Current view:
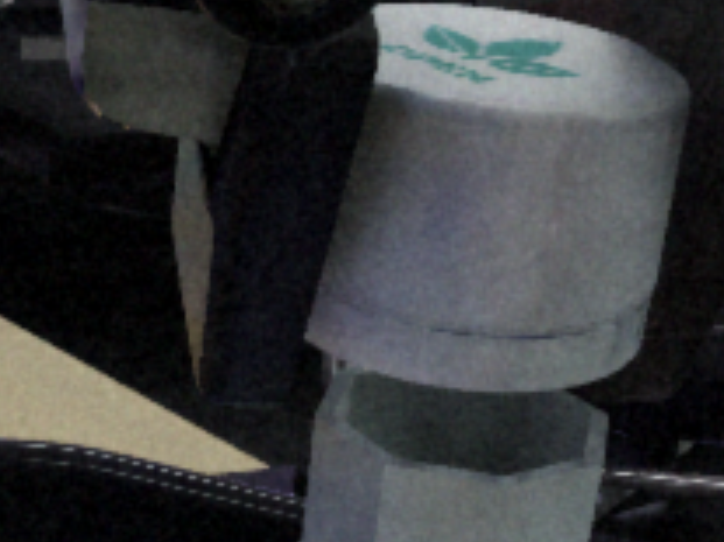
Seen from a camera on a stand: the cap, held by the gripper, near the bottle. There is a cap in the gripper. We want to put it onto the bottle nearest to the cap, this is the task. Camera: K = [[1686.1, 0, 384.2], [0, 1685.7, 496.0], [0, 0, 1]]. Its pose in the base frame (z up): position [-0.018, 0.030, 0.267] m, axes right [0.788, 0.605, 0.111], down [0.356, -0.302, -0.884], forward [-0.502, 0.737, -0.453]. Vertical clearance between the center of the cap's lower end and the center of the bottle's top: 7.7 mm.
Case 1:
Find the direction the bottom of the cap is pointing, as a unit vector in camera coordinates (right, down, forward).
[-0.11, 0.87, 0.49]

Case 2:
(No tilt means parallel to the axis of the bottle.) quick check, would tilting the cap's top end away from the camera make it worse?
no

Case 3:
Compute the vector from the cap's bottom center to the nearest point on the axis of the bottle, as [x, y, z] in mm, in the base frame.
[2.7, -1.1, 0.0]

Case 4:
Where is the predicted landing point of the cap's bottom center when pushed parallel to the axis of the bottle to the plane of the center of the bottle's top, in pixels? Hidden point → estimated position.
(446, 400)

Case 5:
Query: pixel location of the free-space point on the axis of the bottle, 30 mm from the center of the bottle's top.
(520, 37)

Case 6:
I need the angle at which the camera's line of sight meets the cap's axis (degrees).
67

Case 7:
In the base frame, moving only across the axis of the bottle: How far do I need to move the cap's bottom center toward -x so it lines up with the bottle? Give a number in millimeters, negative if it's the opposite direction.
-2.7

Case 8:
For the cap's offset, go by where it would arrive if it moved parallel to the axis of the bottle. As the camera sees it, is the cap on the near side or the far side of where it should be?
the far side

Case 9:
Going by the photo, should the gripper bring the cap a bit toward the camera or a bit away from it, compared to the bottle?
A bit toward the camera, 2.4 mm.

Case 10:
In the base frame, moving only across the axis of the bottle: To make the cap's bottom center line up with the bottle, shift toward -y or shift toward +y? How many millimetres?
1.1 mm -y

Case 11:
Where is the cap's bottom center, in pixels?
(458, 312)

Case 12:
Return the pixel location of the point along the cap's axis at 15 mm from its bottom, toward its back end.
(485, 128)

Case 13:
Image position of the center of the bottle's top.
(465, 414)

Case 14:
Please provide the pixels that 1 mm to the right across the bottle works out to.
12.5
